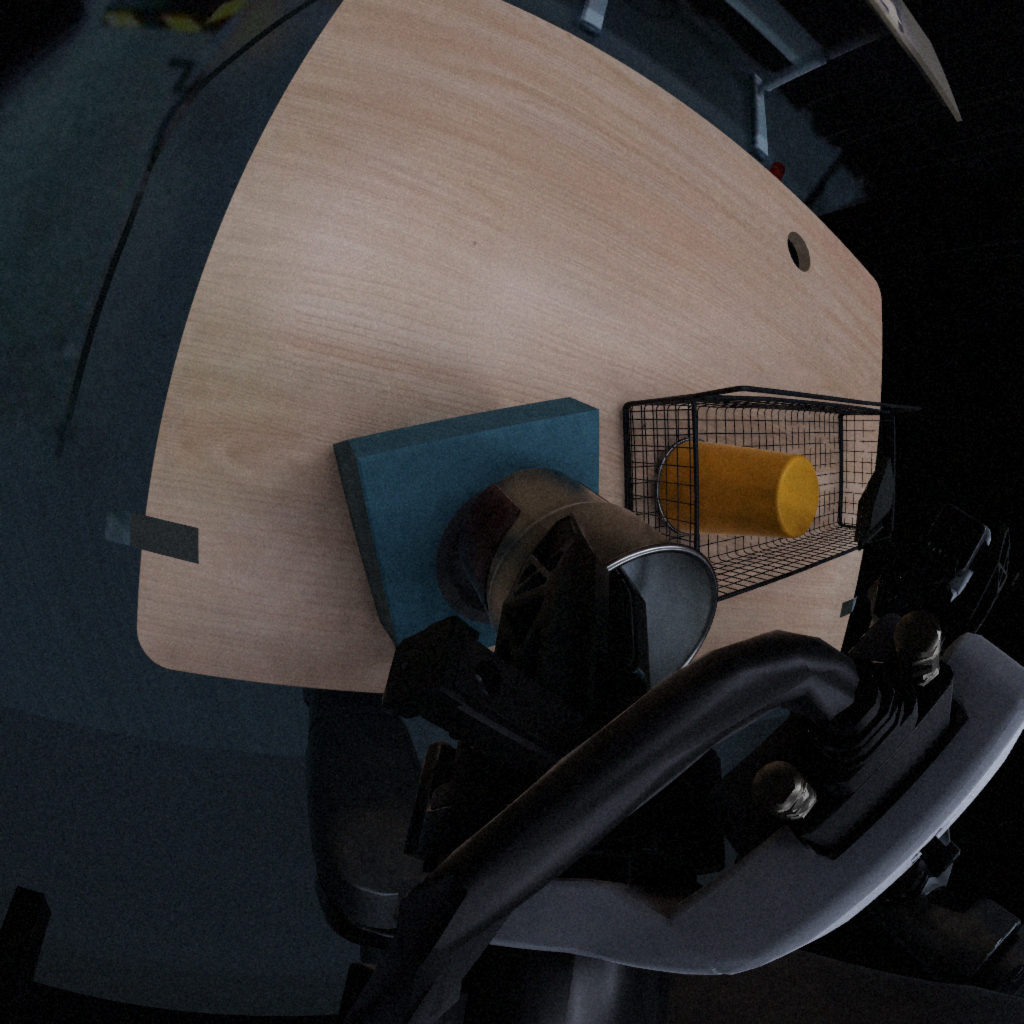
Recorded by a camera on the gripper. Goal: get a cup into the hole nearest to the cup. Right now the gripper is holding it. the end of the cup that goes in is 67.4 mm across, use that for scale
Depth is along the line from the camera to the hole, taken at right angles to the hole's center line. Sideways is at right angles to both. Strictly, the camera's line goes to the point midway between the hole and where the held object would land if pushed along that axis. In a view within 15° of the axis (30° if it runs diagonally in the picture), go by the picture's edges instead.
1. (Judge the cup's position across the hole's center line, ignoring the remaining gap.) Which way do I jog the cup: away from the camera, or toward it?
away
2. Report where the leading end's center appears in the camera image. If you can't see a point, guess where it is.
(526, 532)
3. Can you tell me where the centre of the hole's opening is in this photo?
(516, 554)
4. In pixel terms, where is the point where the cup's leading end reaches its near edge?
(484, 487)
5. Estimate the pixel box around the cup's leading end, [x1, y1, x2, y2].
[458, 467, 588, 592]
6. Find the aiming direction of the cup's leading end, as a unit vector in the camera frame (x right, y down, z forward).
[-0.39, -0.43, 0.82]
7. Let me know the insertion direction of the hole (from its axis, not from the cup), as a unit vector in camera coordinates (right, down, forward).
[-0.41, -0.40, 0.82]
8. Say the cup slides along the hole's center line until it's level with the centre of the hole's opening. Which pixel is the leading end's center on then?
(509, 515)
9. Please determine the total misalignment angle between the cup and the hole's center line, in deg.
2
